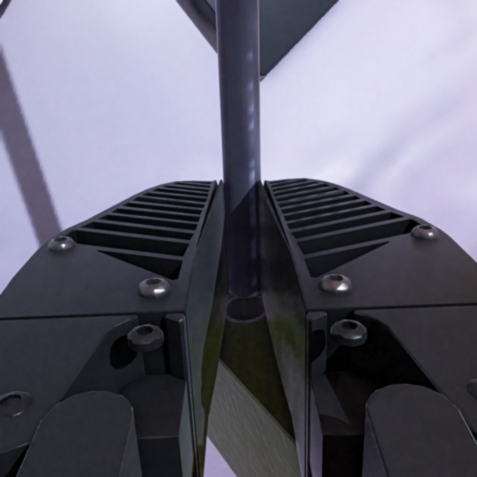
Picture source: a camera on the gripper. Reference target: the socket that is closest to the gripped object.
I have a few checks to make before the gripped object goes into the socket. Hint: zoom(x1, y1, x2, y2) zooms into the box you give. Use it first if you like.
zoom(130, 190, 350, 410)
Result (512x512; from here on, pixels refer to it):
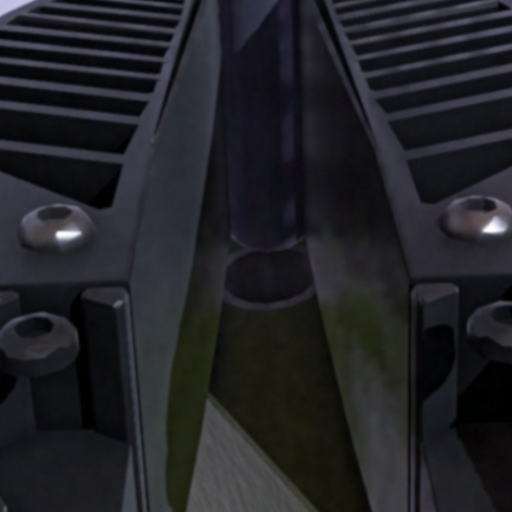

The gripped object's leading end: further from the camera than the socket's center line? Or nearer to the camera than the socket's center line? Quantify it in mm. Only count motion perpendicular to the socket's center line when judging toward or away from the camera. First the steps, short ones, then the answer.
Leading end at (268, 235), socket at (269, 274)
Gap along the axis ≈ 1.7 mm
Pushed straight in, it lands at (270, 248)
Its miss has a component of 25.5 px further from the camera
Scale that way ≈ 5.73 px/mm
Offset = 25.5 / 5.73 = 4.5 mm
Answer: 4.5 mm further

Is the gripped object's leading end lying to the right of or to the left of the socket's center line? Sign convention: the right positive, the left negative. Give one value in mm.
0.4

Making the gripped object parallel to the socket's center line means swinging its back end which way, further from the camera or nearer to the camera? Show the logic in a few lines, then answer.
Leading end at (268, 235)
20 mm back along its center line: (263, 47)
If it were straight, that would be at (246, 52)
The difference has a component of 4.3 px further from the camera
At about 4.48 px/mm, that's 4.3 / 4.48 = 1.0 mm
Its back end leans asin(1.0 / 20) = 3° that way, so its leading end points nearer to the camera
Answer: nearer
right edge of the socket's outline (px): (317, 268)
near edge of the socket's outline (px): (273, 303)
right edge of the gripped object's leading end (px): (309, 232)
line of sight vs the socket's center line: 55°
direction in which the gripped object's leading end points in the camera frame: [0.03, 0.91, 0.41]
